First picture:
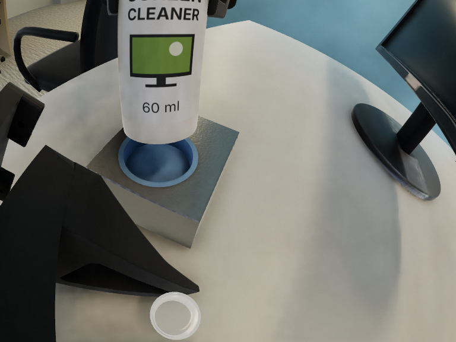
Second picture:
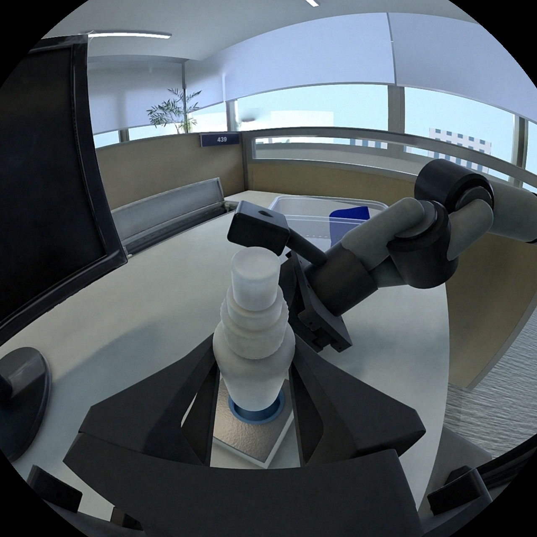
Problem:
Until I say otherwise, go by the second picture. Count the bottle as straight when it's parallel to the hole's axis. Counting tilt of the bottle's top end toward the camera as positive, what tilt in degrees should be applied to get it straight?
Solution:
-14°

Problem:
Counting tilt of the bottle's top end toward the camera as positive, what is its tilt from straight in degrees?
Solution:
14°

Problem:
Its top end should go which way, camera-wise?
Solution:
Away from the camera.

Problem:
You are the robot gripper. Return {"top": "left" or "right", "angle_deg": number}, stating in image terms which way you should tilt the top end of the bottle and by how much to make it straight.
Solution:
{"top": "left", "angle_deg": 3}

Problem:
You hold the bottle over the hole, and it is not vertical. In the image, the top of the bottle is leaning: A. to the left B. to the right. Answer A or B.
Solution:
B

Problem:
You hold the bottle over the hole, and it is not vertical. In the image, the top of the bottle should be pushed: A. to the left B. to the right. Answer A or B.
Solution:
A
